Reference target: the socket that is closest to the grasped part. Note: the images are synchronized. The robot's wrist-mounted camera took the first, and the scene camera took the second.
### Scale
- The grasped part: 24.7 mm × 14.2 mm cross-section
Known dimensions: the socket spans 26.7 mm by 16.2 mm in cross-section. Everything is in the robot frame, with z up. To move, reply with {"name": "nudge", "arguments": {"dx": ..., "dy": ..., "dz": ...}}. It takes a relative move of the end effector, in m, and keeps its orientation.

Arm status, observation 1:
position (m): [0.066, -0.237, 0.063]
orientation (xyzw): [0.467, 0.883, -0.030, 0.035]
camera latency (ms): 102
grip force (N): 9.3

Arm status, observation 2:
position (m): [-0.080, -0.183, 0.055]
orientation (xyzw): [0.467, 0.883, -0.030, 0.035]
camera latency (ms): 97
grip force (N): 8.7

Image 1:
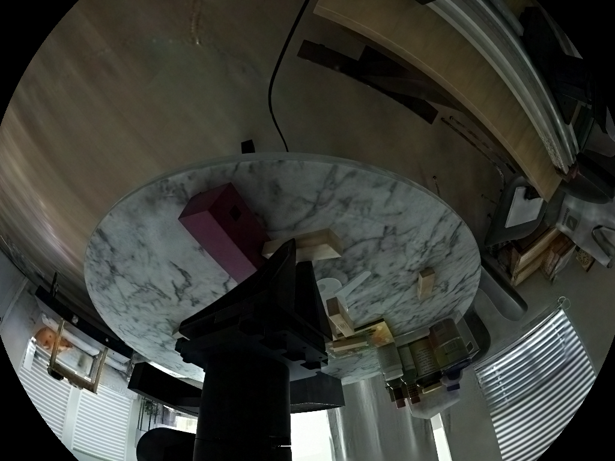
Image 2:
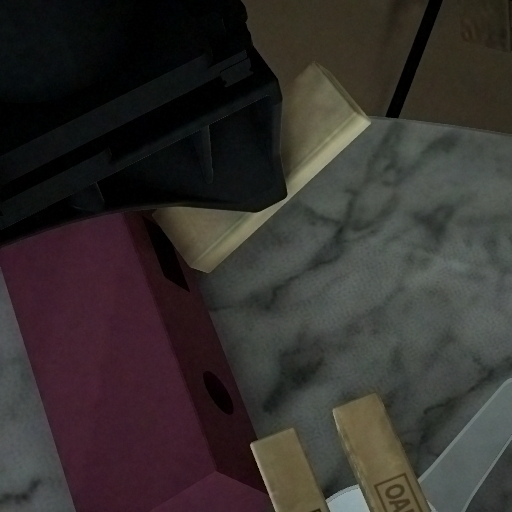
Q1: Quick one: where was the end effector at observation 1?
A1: [0.066, -0.237, 0.063]
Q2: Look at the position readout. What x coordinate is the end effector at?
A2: -0.080 m
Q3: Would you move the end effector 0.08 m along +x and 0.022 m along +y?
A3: {"name": "nudge", "arguments": {"dx": 0.080, "dy": 0.022, "dz": 0.000}}
